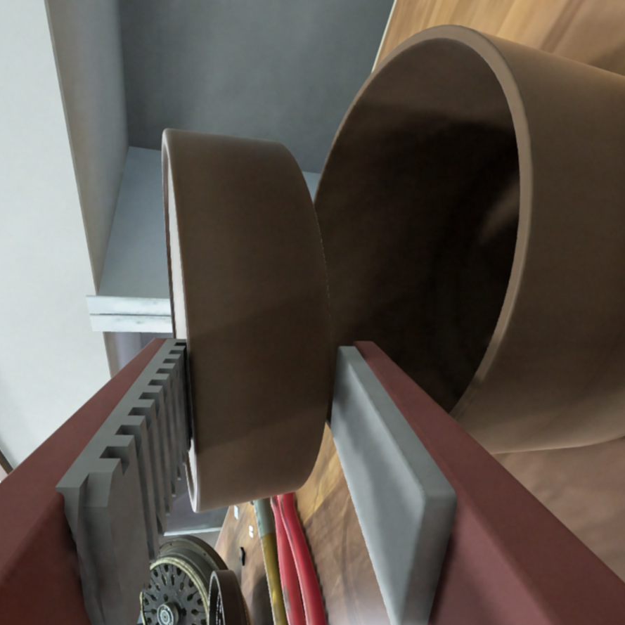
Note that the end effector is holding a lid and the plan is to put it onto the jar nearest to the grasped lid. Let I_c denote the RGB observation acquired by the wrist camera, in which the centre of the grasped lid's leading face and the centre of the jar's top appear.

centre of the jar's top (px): [360, 269]
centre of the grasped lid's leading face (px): [262, 325]
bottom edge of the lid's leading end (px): [268, 474]
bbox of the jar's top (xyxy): [299, 23, 528, 461]
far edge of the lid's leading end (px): [233, 315]
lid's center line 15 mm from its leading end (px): [213, 328]
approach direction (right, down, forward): [0.97, 0.02, 0.25]
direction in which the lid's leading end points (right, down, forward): [0.96, -0.08, 0.26]
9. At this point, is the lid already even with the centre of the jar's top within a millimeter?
no
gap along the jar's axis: 20.3 mm
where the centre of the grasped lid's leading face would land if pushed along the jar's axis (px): [325, 327]
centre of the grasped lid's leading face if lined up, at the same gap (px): [285, 263]
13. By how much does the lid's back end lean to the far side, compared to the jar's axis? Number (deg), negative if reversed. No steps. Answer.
-2
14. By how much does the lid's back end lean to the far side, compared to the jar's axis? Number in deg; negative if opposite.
-2
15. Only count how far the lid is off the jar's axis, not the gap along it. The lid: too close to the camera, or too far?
Too far
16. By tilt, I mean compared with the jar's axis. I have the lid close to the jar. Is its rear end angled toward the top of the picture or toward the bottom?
Bottom
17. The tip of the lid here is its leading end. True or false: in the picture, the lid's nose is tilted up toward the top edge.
True
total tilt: 6°
